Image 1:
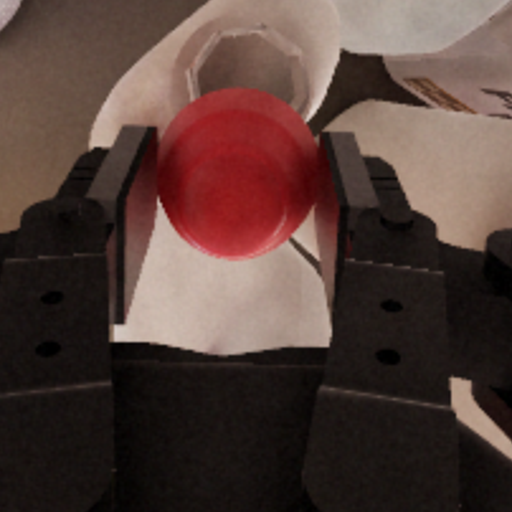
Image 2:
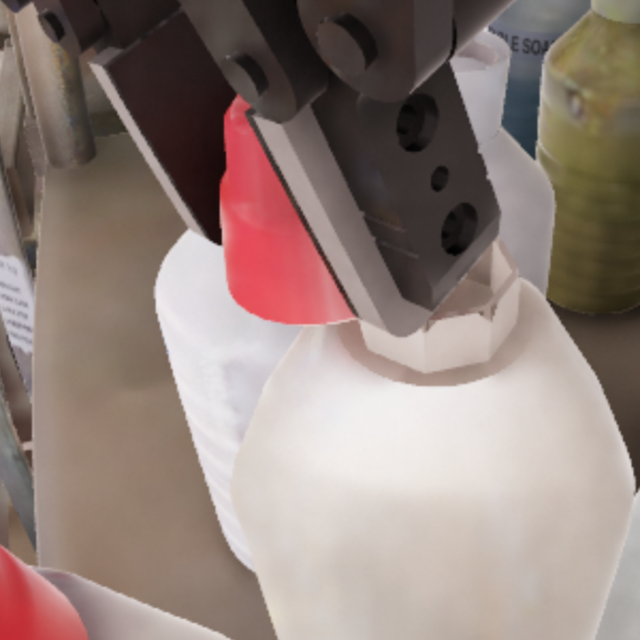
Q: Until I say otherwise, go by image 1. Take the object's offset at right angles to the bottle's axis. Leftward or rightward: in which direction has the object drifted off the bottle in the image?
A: Leftward
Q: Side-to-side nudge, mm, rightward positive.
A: 5 mm
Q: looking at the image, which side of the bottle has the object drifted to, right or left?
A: left
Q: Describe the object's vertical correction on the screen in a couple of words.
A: Move it up
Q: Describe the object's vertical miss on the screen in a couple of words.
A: Too far down
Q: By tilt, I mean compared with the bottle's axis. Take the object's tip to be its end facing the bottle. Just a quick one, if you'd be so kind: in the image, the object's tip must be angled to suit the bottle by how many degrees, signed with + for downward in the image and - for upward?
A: +3°
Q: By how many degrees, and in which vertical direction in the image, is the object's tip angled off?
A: 3° up
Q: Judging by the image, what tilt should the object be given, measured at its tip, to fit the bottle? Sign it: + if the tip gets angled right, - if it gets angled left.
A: -10°
